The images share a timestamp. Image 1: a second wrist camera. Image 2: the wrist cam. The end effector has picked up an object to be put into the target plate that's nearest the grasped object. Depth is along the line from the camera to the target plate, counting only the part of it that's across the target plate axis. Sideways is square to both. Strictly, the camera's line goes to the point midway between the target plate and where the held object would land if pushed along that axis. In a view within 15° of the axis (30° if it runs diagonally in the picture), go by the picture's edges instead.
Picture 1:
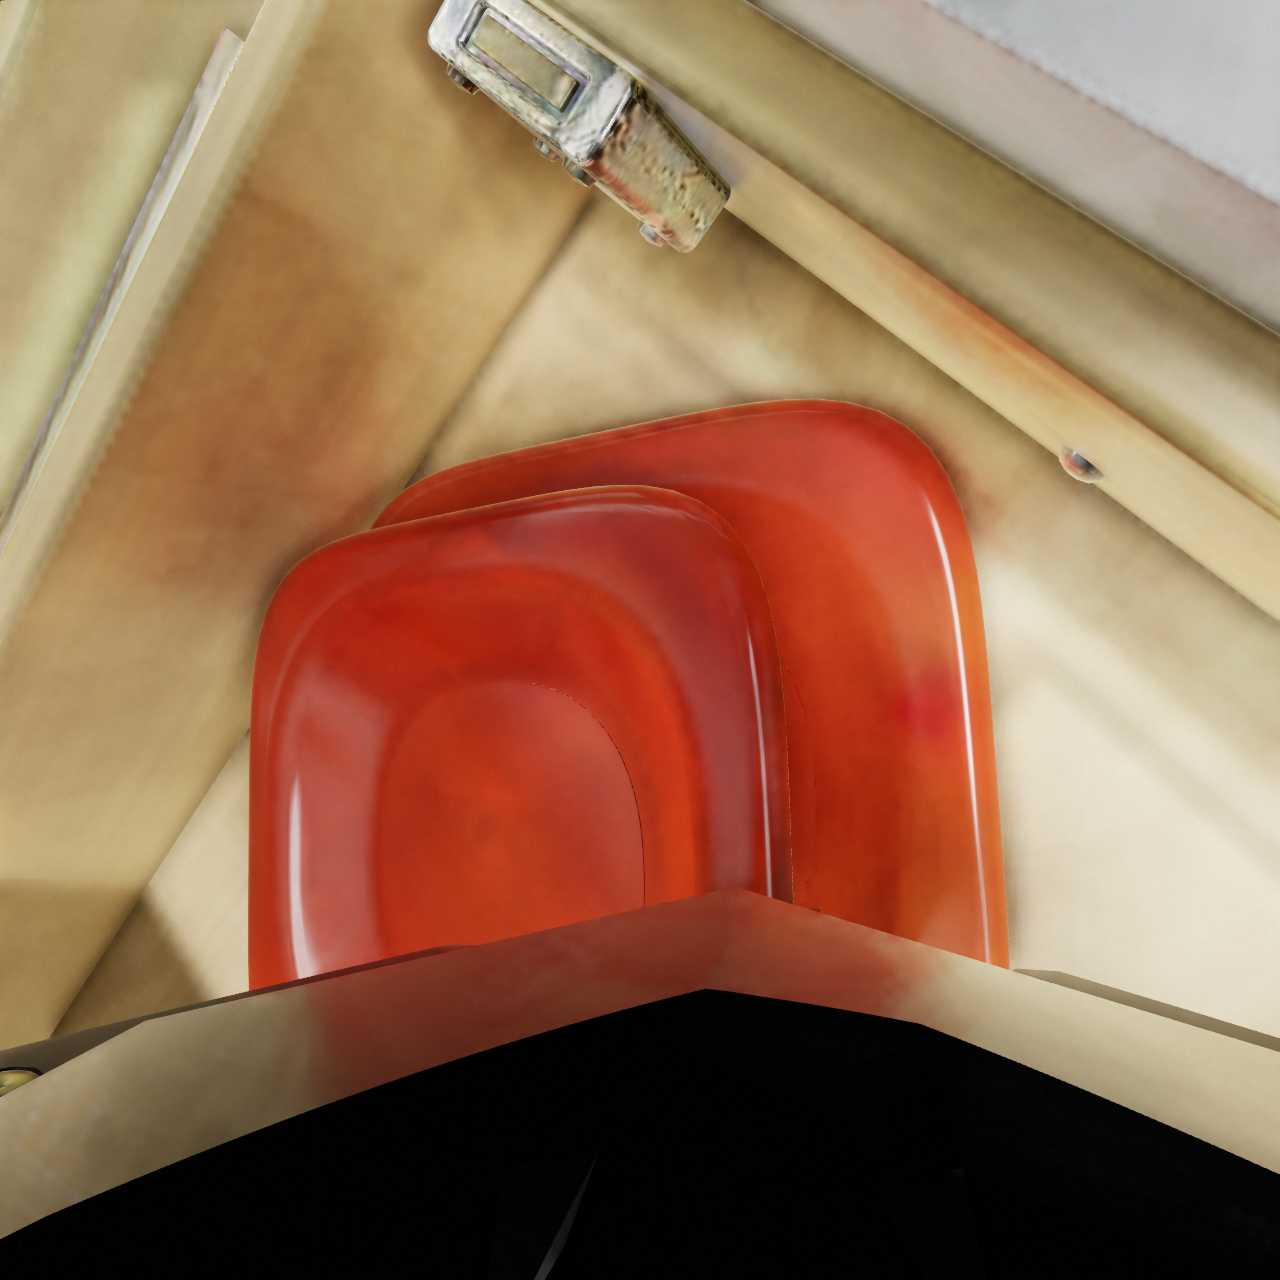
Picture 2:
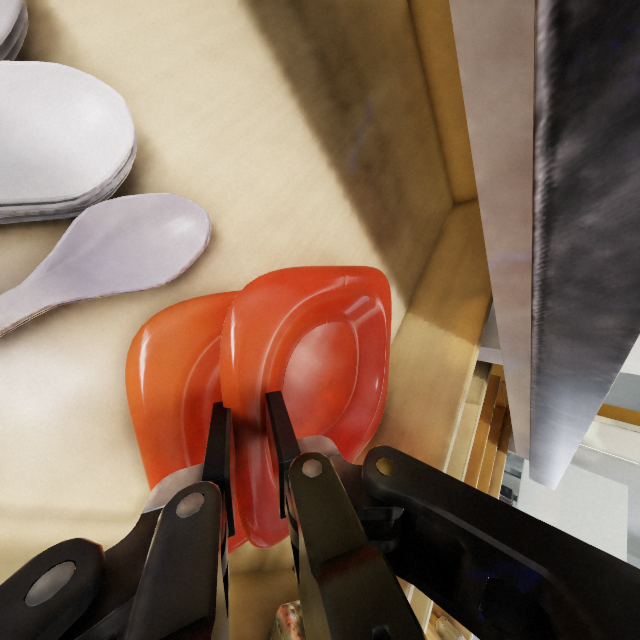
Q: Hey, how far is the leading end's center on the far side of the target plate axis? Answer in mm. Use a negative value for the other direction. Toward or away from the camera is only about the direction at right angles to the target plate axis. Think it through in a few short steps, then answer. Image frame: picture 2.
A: Picture 2: leading end at [325, 377], target plate at [292, 403]
Picture 1: leading end at [500, 858], target plate at [610, 785]
Let g be the gap along the axis, d the offset away from picture 2's camera, and s the offset downward in picture 2
s ≈ -25.5 mm
In picture 2 it looks 10.8 mm out along the axis: 0.68 g + 0.73 d + 0.08 s = 10.8
In picture 1 it looks 8.1 mm across the axis (down is positive): -0.84 d - 0.54 s = 8.1
Solving: g = 11.6 mm, d = 6.8 mm
Answer: 6.8
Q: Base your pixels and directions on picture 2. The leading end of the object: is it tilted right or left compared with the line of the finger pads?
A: left
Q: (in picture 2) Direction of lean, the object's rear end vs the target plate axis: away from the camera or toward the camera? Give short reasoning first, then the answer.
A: If it were straight, the object would be seen about 48° from end-on
It's seen about 55° from end-on
Its rear end leans 55 - 48 = 7° away from the camera, so its leading end points toward the camera
Answer: away
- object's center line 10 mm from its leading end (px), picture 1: [467, 865]
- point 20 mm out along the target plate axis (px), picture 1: [560, 801]
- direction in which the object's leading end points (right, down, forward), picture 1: [0.57, 0.05, 0.82]
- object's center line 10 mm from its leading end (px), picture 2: [337, 381]
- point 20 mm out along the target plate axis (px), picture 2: [310, 415]
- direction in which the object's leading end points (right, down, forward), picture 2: [-0.76, -0.13, 0.64]
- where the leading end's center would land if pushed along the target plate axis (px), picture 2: [314, 372]
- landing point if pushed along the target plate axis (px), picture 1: [531, 847]
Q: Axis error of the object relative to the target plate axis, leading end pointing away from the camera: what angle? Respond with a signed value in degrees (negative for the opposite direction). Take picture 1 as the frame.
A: -5
